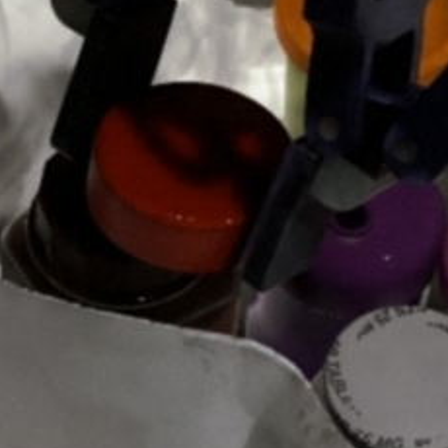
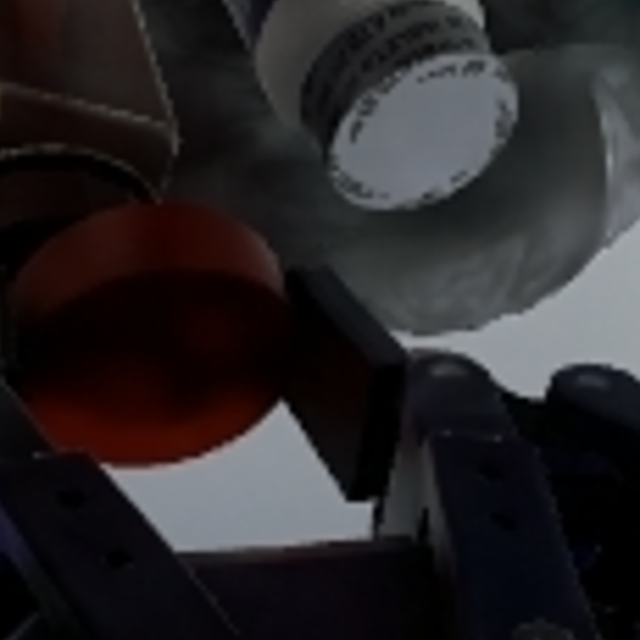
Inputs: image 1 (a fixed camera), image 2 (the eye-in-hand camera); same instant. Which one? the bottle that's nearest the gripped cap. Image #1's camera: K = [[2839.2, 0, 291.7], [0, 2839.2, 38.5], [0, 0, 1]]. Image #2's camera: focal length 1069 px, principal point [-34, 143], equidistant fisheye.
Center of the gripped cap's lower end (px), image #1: [188, 197]
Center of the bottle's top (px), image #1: [124, 192]
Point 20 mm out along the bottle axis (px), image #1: [128, 136]
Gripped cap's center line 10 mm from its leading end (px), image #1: [194, 164]
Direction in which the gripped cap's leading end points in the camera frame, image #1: [-0.14, 0.74, 0.66]
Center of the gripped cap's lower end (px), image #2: [144, 313]
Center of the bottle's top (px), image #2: [47, 299]
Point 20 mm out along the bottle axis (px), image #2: [62, 400]
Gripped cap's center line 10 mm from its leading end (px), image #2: [154, 357]
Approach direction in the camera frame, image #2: [-0.06, -0.66, 0.75]
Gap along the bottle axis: 7.1 mm
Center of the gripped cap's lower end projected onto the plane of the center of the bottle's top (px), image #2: [137, 279]
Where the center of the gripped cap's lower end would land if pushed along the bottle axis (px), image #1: [187, 216]
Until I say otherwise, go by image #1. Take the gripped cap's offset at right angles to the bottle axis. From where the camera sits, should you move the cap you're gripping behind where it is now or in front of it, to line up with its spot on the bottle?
Behind
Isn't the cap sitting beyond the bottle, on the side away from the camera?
No
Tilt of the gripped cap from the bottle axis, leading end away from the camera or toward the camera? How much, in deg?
8.5° toward
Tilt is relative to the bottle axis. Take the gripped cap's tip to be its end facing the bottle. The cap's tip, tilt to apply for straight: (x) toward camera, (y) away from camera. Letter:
y
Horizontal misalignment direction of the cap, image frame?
right
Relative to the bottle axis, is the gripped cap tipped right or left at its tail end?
Right
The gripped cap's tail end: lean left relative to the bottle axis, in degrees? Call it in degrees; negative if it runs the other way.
-3.1
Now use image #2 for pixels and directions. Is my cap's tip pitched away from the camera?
Yes.
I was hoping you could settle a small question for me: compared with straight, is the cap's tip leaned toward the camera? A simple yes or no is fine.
No
